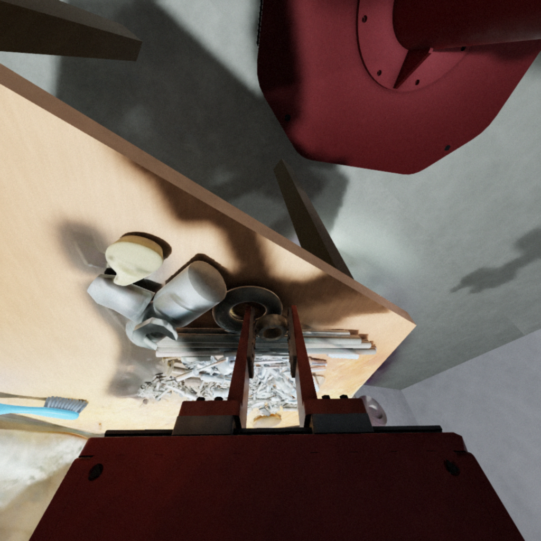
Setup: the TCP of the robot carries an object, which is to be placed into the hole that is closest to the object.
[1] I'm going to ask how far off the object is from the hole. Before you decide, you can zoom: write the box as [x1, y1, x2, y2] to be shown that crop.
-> [190, 210, 360, 380]
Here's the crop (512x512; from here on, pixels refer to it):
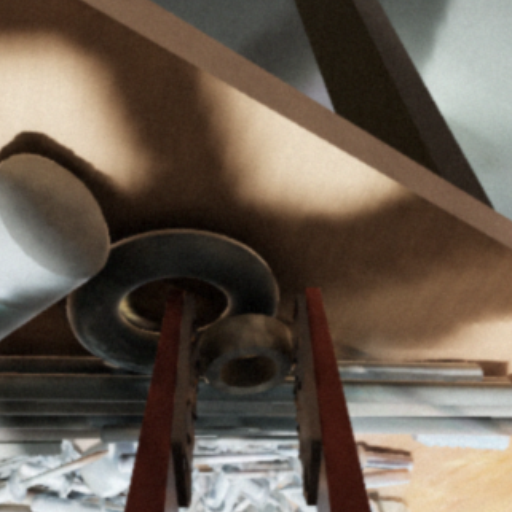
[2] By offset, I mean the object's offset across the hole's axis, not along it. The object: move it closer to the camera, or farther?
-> Closer
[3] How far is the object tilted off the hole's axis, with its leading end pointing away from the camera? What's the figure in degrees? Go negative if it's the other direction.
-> -1.0
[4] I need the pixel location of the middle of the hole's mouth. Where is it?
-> (175, 322)
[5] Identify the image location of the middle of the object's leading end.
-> (244, 342)
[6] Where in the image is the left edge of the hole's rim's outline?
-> (106, 329)
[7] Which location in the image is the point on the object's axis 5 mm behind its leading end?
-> (246, 359)
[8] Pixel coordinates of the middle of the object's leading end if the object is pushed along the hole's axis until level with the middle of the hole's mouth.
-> (243, 331)
